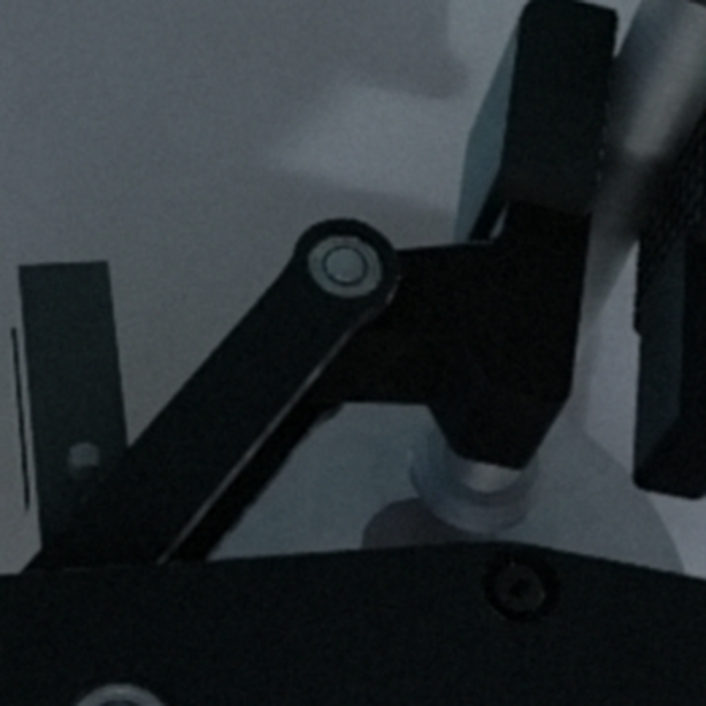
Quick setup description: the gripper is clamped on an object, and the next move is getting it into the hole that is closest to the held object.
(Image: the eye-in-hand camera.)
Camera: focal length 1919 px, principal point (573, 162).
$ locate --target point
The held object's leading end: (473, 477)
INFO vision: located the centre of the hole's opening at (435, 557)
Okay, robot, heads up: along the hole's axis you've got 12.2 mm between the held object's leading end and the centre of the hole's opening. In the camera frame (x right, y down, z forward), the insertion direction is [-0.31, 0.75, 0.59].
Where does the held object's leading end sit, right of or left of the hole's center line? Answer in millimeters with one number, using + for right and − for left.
0.3
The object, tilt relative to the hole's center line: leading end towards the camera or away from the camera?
away
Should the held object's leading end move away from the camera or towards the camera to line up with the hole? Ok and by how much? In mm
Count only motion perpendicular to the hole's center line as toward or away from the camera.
towards, 0.8 mm
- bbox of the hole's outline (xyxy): [361, 497, 509, 620]
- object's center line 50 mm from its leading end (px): (623, 158)
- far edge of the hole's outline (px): (458, 505)
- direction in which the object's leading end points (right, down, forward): [-0.28, 0.64, 0.71]
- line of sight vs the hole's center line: 42°
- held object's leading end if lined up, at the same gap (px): (468, 481)
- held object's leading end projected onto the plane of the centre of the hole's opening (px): (440, 553)
